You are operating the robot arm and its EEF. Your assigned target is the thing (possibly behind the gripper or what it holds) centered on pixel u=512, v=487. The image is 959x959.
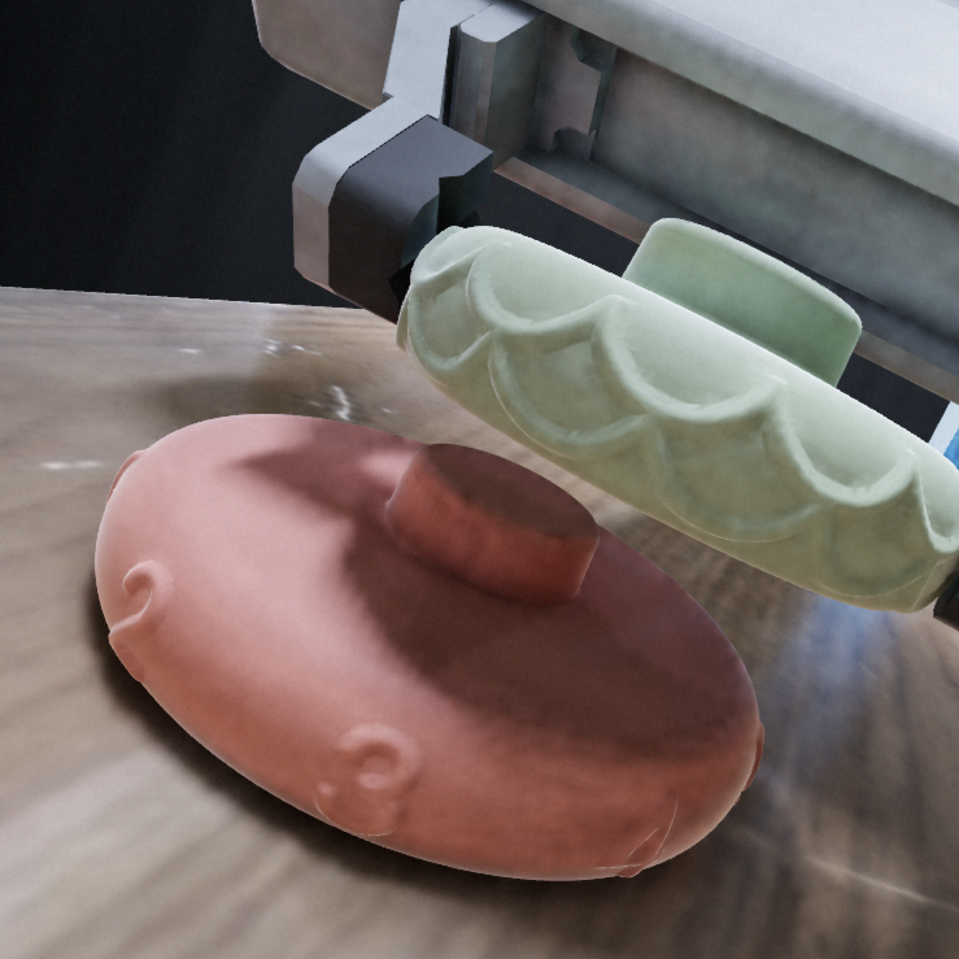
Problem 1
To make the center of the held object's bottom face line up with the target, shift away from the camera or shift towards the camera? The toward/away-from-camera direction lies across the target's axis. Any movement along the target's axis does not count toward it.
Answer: away
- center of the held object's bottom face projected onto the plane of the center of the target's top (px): [606, 568]
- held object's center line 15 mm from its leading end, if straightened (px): [709, 365]
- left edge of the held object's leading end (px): [400, 357]
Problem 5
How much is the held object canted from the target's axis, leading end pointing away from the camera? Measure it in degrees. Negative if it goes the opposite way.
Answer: -8
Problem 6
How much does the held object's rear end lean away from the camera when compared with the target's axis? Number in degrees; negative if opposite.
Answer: 8
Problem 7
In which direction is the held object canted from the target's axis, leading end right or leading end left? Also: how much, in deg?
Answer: left, 1 degree
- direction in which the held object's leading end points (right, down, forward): [-0.46, 0.88, 0.10]
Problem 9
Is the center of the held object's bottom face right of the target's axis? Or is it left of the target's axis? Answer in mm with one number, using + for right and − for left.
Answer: 14
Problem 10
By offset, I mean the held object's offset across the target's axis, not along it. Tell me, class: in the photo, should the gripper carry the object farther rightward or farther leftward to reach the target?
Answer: It should carry it farther leftward.
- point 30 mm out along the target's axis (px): [616, 270]
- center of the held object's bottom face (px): [648, 484]
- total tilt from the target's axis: 8 degrees
